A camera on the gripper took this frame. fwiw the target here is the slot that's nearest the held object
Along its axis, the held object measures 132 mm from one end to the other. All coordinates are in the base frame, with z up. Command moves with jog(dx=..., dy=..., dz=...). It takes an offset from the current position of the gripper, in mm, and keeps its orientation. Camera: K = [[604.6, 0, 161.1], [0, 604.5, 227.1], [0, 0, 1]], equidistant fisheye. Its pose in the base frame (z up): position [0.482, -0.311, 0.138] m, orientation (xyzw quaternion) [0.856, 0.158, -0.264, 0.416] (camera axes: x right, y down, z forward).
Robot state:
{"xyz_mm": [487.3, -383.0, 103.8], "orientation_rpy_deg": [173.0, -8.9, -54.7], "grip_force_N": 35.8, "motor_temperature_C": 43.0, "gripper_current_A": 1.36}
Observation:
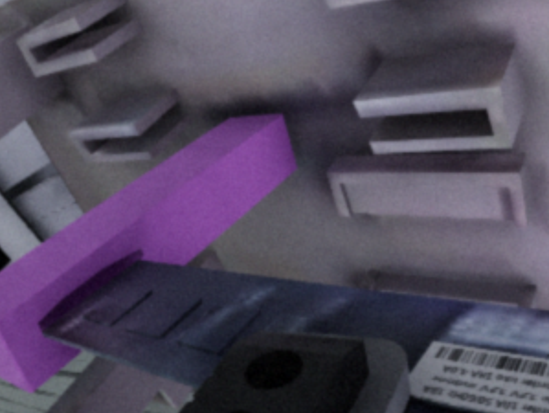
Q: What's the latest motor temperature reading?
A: 43.0 C
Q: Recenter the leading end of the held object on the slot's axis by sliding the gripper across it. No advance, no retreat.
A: jog(dx=-0.6, dy=0.9, dz=-1.4)
